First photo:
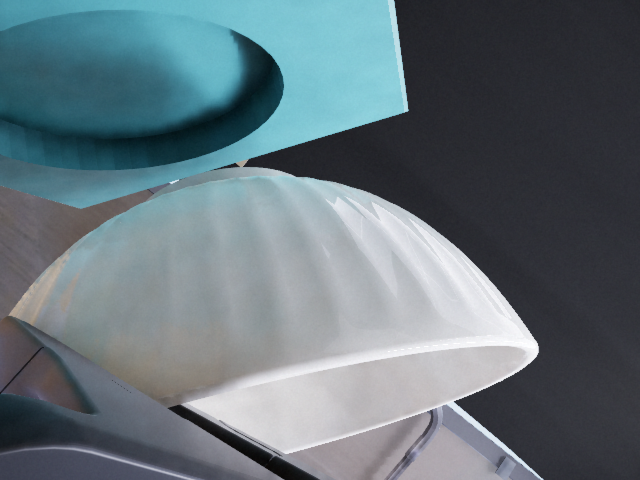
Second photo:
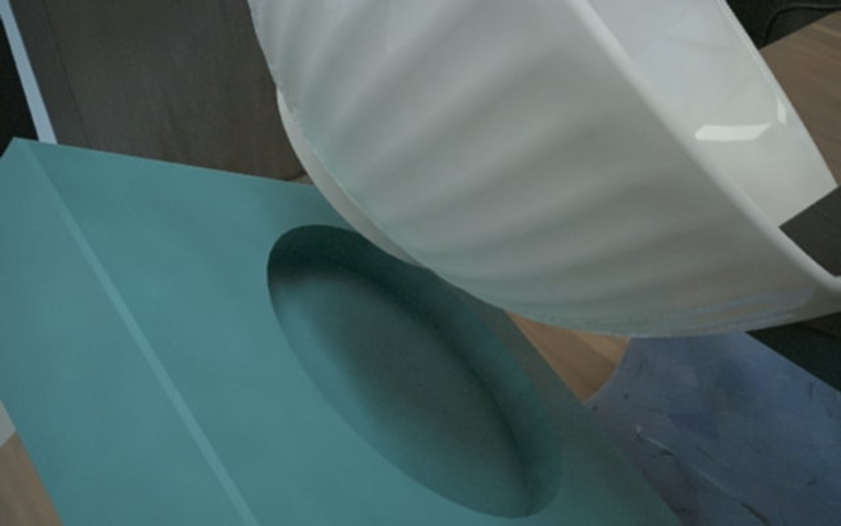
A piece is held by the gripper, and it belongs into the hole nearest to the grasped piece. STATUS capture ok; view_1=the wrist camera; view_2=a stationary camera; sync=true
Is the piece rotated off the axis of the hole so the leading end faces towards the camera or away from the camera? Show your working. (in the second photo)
If it were straight, the piece would be seen about 73° from end-on
It's seen about 62° from end-on
Its back end leans 73 - 62 = 11° towards the camera, so its leading end points away from the camera
=> away

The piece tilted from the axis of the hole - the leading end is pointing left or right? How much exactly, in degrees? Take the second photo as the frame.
left, 11°

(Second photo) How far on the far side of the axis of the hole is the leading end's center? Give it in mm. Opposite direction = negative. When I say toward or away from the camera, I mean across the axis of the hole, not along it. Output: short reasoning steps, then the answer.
The second photo: leading end at x=383, y=154, hole at x=424, y=355
The first photo: leading end at x=227, y=220, hole at x=131, y=111
Let g be the gap along the axis, d the offset away from the second photo's camera, and s the offset to the right in the second photo
s ≈ -35.2 mm
In the second photo it looks 24.4 mm out along the axis: 0.9 g + 0.43 d + 0.05 s = 24.4
In the first photo it looks 23.0 mm across the axis (right is positive): -0.6 d - 0.8 s = 23.0
Solving: g = 25.0 mm, d = 8.6 mm
=> 8.6
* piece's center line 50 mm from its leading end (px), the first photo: x=258, y=379
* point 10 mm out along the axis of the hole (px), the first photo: x=137, y=147
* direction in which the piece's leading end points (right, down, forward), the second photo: [-0.70, 0.49, 0.51]
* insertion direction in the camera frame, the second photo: [-0.63, 0.69, 0.36]
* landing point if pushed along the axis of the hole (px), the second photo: x=315, y=236
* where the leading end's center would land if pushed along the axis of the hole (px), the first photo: x=213, y=146

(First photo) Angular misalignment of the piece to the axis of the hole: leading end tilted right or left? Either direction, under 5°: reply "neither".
neither

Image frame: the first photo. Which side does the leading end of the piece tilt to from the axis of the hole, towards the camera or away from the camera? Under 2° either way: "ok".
away

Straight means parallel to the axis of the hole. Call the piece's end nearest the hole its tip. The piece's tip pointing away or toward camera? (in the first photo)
away
